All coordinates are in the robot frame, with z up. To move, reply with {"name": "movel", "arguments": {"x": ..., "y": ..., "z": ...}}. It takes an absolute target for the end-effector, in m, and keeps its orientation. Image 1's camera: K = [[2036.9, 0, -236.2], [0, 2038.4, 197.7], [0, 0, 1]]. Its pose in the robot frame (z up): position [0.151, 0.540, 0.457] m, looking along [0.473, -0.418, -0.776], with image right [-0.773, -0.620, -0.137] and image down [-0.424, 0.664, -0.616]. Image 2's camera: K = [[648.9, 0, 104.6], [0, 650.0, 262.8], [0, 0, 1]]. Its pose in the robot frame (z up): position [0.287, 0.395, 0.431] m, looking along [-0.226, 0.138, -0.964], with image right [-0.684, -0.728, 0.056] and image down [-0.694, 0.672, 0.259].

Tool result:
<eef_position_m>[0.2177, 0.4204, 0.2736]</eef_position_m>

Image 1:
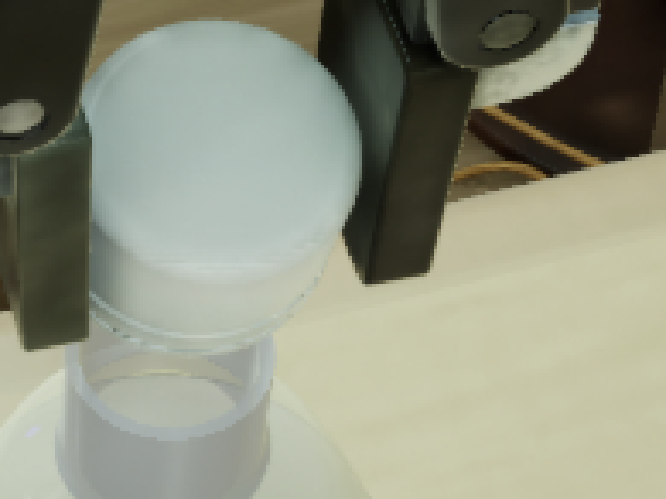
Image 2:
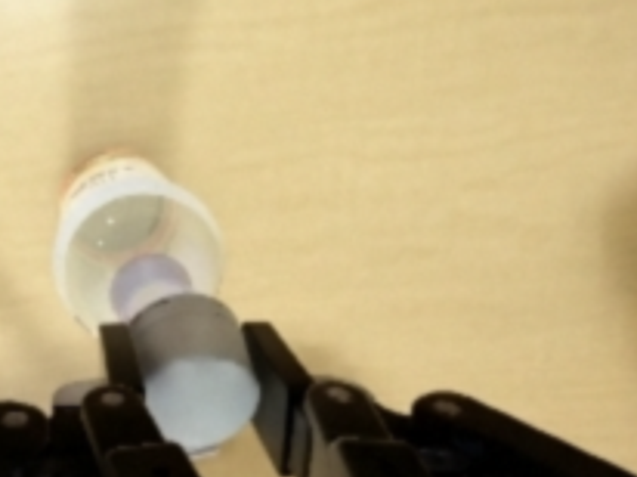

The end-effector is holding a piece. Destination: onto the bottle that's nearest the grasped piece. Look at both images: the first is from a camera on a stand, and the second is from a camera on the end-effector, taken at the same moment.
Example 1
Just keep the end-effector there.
{"name": "movel", "arguments": {"x": 0.2177, "y": 0.4204, "z": 0.2736}}

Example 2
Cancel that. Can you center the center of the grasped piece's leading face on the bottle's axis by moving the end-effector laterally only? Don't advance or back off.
{"name": "movel", "arguments": {"x": 0.2179, "y": 0.4226, "z": 0.2736}}
